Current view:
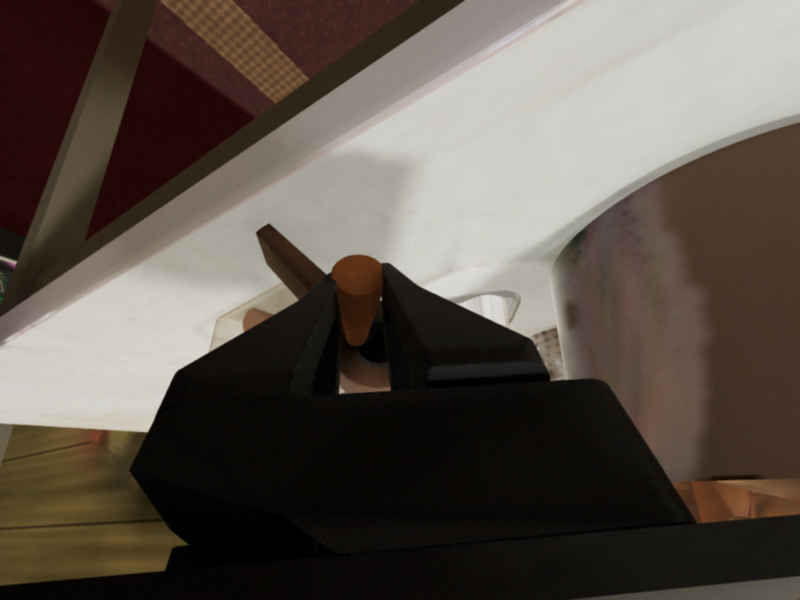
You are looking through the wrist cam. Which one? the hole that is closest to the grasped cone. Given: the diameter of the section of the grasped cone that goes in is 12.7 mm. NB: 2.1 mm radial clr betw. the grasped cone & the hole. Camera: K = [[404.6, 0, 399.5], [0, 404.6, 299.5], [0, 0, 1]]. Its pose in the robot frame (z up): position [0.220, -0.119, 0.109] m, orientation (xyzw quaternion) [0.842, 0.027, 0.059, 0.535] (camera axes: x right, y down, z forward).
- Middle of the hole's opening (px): [378, 342]
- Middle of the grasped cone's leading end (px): [356, 339]
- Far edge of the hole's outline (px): [381, 322]
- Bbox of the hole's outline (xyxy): [356, 322, 399, 362]
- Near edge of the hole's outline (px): [375, 363]
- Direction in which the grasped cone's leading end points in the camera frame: [-0.11, 0.58, 0.81]
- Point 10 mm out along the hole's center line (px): [380, 333]
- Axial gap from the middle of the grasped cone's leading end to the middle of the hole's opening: 1.3 mm
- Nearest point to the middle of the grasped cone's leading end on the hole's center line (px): [378, 340]
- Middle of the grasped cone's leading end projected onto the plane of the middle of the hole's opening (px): [356, 340]

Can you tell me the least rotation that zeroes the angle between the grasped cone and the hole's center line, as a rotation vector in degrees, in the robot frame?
[10, 0, 0]

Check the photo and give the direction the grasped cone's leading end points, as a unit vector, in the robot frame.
[-0.02, -0.98, 0.18]

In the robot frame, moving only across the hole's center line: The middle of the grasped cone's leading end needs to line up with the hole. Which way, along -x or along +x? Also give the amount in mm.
+x, 8.7 mm

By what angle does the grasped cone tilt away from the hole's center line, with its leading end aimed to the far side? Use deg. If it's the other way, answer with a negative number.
-10

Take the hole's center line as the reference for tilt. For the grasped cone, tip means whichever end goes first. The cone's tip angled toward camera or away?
toward

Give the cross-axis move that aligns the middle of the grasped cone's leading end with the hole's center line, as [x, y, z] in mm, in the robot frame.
[8.7, -0.1, 0.9]

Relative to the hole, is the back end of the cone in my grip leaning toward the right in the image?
No
